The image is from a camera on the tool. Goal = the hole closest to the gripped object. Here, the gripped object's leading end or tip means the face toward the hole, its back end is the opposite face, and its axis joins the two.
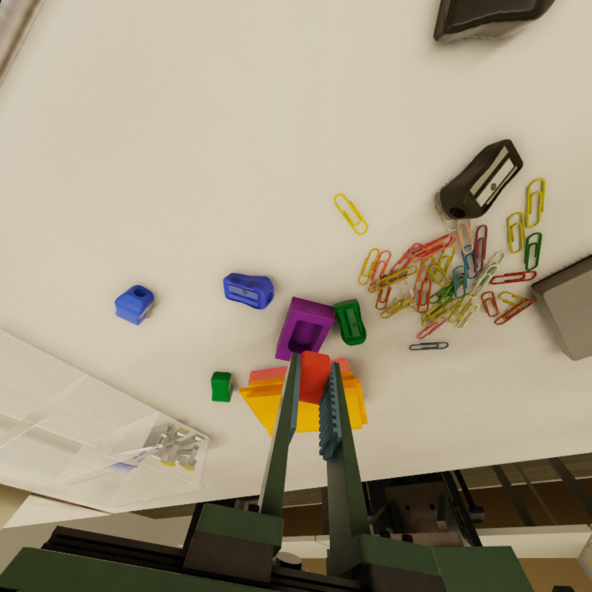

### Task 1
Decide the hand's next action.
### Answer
Swing the gripped object's back end 3 degrees away from the viewer, pivoting on its leading end. Turn it 3 degrees clockwise, as seen from its back end. Shift the gripped object 0.0050 m to the left. Then push it straight in.
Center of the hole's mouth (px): [303, 338]
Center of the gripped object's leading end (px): [310, 369]
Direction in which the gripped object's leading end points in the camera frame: [0.07, -0.52, 0.85]
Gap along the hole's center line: 0.0291 m
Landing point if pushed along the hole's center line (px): [310, 338]
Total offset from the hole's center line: 0.0050 m
